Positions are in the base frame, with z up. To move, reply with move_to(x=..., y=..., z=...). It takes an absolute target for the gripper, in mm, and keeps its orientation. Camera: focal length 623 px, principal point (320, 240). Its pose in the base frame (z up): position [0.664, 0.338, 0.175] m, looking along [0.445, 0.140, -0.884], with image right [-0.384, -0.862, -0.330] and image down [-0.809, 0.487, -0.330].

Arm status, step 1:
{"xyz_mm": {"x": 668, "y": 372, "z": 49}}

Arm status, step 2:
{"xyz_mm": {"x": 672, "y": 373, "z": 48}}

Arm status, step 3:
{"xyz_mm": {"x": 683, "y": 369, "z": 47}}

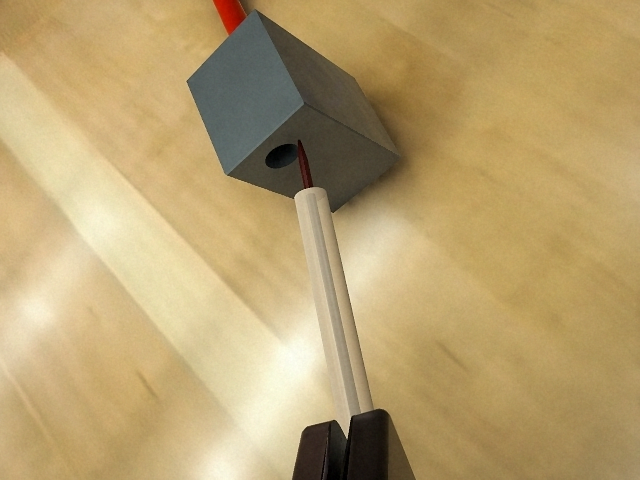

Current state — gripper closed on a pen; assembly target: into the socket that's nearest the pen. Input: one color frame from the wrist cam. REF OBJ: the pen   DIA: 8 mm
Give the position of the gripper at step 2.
{"x": 672, "y": 373, "z": 48}
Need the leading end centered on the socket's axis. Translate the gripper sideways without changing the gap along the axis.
move_to(x=683, y=375, z=43)
